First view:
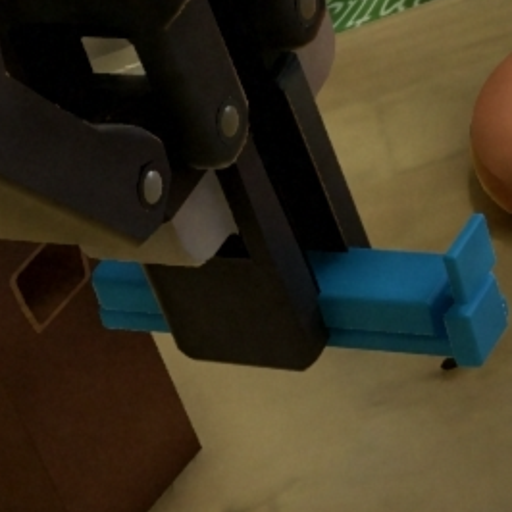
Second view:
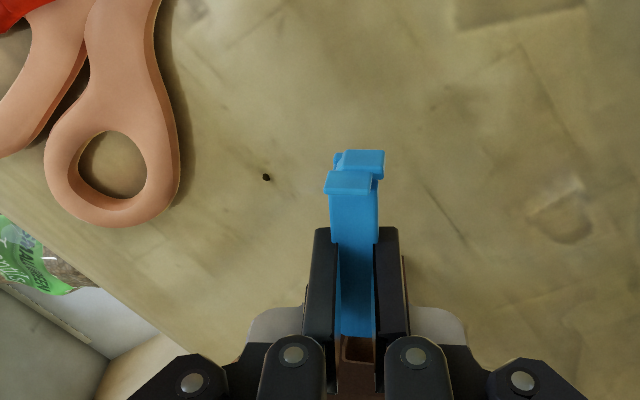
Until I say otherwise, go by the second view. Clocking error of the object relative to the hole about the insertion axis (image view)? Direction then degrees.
CW 6 deg
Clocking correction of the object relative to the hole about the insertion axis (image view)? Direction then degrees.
CCW 6 deg
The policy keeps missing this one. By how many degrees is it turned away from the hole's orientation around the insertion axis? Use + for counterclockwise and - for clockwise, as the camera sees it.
-6°
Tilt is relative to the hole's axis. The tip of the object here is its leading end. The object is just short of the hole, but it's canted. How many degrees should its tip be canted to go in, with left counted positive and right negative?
+11°
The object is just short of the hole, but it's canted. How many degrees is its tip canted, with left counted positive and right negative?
-11°
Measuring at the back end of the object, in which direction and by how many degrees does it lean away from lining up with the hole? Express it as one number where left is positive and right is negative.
+11°
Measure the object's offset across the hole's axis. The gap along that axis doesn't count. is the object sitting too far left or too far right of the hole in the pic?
too far left
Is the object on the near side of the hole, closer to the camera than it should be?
No
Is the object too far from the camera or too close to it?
Too far from the camera, by 1 mm.
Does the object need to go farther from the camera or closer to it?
Closer to the camera, by 1 mm.
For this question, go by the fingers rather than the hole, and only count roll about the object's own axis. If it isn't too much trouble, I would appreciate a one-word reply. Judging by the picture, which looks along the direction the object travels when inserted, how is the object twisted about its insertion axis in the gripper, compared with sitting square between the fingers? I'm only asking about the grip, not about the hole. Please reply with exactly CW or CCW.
CW
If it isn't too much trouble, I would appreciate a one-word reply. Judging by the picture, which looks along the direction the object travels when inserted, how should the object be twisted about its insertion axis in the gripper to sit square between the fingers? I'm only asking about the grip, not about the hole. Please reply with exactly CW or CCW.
CCW
